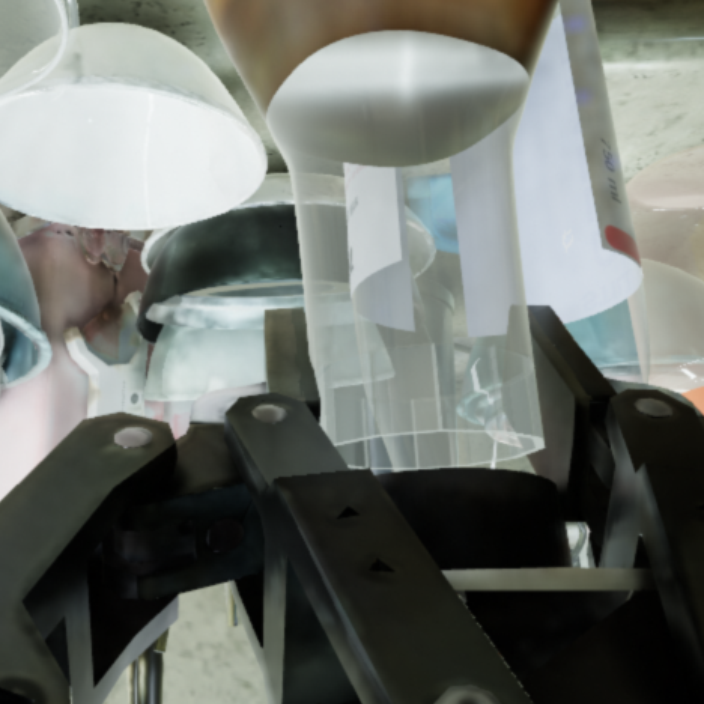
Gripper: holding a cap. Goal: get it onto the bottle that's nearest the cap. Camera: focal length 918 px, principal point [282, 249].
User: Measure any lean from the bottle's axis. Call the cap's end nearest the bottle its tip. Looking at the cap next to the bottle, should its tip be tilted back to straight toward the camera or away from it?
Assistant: Its tip should be tilted back toward the camera.
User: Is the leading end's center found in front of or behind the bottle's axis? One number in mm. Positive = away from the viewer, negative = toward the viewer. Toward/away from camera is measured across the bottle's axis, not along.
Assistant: 10.8
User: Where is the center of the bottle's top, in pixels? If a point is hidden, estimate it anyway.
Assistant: [427, 451]
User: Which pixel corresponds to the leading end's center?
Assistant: [429, 500]
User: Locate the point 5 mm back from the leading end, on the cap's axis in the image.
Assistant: [432, 531]
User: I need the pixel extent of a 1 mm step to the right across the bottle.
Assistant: 6.6
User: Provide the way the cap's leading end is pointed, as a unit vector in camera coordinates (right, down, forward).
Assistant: [-0.03, -0.88, 0.47]
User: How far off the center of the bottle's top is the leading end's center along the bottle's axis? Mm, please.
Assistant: 5.9 mm
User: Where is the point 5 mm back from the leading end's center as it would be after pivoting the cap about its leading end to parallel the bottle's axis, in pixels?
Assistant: [432, 532]
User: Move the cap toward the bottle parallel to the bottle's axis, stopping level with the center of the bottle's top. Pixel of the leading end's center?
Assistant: [426, 462]
